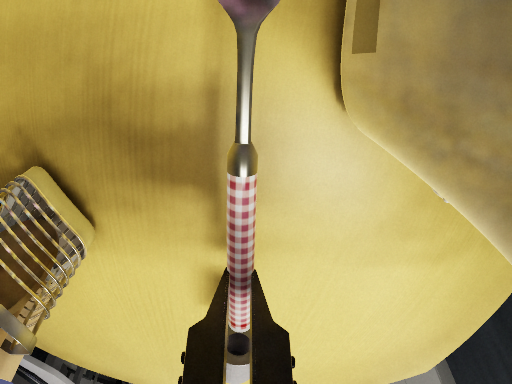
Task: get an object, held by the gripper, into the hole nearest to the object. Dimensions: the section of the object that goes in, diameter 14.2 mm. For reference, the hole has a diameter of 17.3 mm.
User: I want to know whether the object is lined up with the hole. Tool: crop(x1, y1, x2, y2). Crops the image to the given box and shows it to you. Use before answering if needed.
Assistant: crop(180, 240, 290, 350)
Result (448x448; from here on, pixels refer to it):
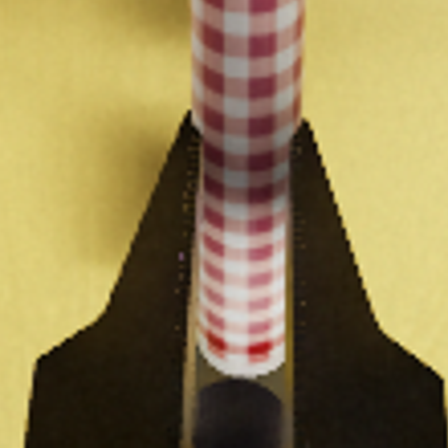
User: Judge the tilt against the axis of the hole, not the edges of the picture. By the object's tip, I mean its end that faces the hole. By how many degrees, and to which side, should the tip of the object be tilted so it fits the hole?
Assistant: 4° to the left
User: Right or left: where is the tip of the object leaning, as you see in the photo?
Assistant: right
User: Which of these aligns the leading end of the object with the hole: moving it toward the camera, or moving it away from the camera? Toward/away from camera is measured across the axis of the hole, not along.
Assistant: toward
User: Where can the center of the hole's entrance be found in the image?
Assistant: (236, 423)
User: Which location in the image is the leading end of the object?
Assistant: (245, 341)
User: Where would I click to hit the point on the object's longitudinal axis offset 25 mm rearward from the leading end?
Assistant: (246, 244)
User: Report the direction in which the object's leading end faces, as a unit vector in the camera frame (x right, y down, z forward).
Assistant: [-0.05, 0.87, 0.49]
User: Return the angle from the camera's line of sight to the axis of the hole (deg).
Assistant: 26
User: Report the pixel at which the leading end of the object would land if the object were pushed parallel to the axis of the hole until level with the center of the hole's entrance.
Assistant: (235, 408)
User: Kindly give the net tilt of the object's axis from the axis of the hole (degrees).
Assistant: 4
